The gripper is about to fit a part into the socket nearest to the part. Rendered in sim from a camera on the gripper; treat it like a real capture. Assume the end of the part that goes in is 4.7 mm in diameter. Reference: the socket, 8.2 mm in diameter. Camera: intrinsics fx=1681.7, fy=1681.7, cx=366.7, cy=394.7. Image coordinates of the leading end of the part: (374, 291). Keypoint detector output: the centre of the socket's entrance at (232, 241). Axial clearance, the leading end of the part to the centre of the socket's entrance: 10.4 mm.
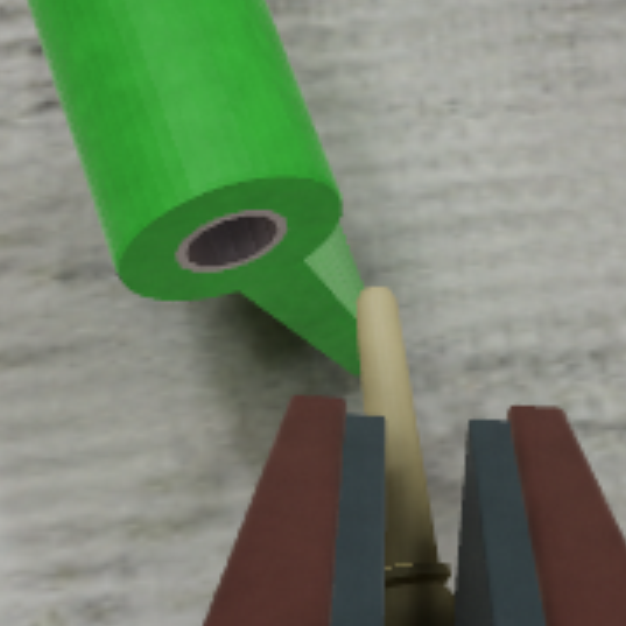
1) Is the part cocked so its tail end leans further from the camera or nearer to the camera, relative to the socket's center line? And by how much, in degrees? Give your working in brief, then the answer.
If it were straight, the part would be seen about 67° from end-on
It's seen about 73° from end-on
Its tail end leans 73 - 67 = 6° further from the camera, so its leading end points nearer to the camera
=> 6° further

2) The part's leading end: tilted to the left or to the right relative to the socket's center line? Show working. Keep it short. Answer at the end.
Leading end at (374, 291)
20 mm back along its center line: (404, 532)
If it were straight, that would be at (460, 512)
The difference has a component of 58.8 px to the left
At about 12.78 px/mm, that's 58.8 / 12.78 = 4.6 mm
Its tail end leans asin(4.6 / 20) = 13° that way, so its leading end points to the right
=> Right

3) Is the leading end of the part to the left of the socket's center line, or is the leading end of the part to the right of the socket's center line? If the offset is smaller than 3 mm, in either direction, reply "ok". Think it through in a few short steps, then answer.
Leading end at (374, 291), socket at (232, 241)
Gap along the axis ≈ 10.4 mm
Pushed straight in, it lands at (333, 184)
Its miss has a component of 114.9 px to the right
Scale that way ≈ 11.82 px/mm
Offset = 114.9 / 11.82 = 9.7 mm
=> Right

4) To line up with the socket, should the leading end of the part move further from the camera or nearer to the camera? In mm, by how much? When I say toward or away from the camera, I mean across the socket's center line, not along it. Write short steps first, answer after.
Leading end at (374, 291), socket at (232, 241)
Gap along the axis ≈ 10.4 mm
Pushed straight in, it lands at (333, 184)
Its miss has a component of 18.1 px nearer to the camera
Scale that way ≈ 5.32 px/mm
Offset = 18.1 / 5.32 = 3.4 mm
=> 3.4 mm further
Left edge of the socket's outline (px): (186, 258)
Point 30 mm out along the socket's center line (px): (347, 562)
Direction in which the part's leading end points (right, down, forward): [-0.12, -0.97, 0.23]
